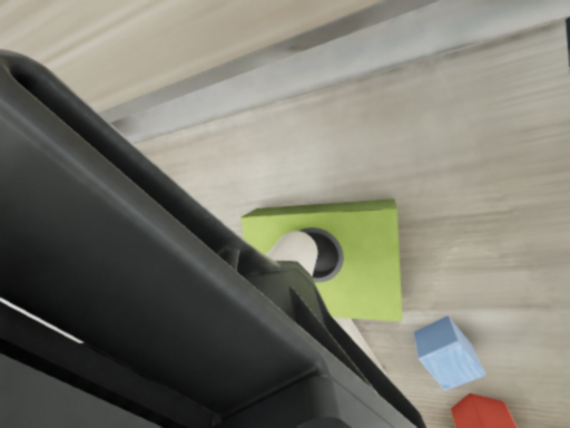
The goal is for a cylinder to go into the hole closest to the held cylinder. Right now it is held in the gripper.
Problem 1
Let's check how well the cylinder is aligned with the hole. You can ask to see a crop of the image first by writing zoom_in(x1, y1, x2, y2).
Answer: zoom_in(230, 200, 360, 330)
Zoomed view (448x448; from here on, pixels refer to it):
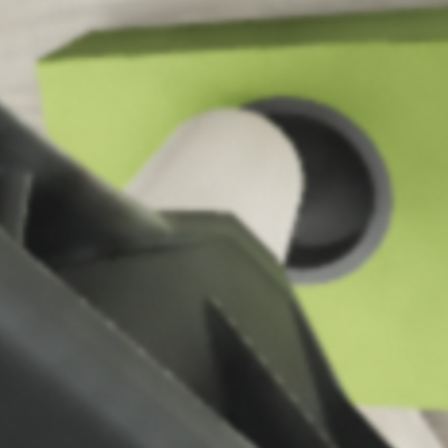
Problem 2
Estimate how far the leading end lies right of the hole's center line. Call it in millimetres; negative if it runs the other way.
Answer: -12
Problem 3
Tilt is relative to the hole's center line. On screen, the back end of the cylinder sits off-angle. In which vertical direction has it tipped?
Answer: Up
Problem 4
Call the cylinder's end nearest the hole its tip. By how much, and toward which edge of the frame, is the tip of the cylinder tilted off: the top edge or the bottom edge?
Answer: 5° toward the bottom edge
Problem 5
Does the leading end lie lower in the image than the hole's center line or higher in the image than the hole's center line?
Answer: higher
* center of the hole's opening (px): (289, 192)
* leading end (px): (229, 178)
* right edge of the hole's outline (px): (374, 202)
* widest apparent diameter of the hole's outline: 170 px
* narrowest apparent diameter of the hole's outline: 151 px
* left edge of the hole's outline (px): (208, 183)
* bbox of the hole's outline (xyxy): [209, 112, 374, 269]
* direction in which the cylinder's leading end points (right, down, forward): [0.19, -0.16, 0.97]
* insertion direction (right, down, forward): [0.30, -0.23, 0.92]
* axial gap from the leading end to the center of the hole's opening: 3 mm
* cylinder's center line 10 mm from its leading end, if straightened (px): (215, 197)
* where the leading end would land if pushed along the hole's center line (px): (233, 172)
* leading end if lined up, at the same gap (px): (286, 199)
